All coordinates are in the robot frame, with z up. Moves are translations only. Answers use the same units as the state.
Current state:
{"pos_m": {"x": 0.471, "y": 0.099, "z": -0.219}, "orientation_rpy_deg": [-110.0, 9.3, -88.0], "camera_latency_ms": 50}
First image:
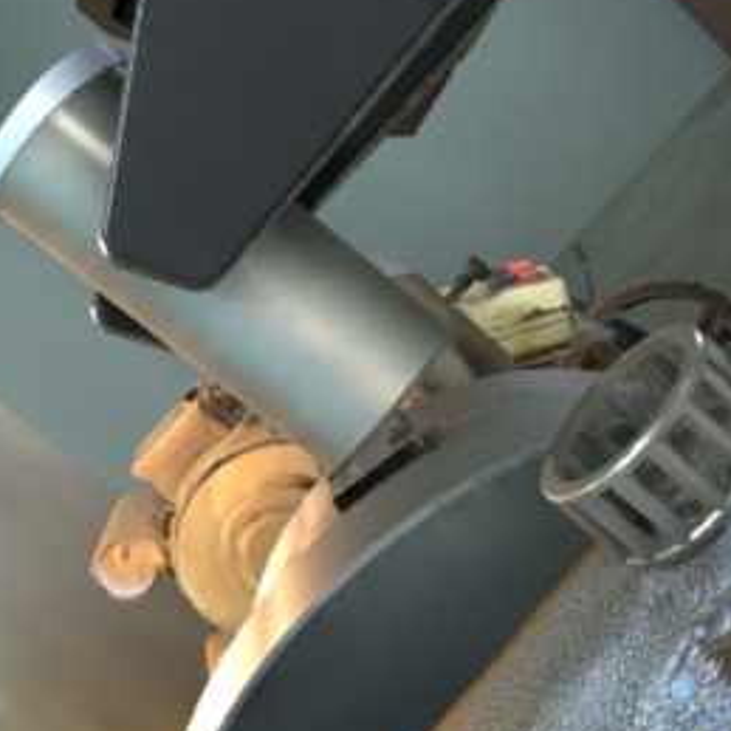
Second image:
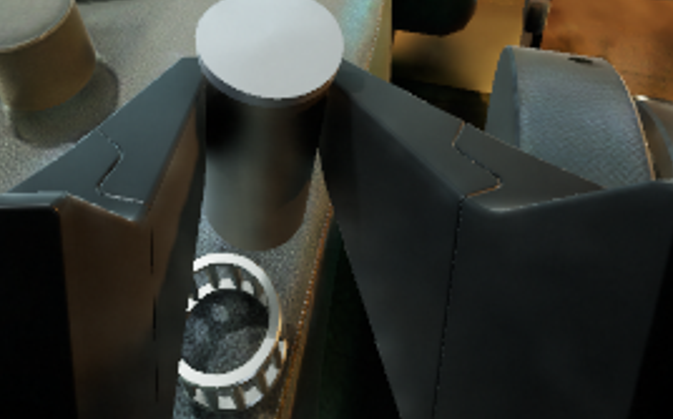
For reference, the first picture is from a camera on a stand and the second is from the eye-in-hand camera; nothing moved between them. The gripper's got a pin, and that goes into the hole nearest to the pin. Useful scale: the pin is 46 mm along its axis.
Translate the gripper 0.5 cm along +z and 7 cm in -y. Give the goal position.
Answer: {"x": 0.471, "y": 0.029, "z": -0.214}
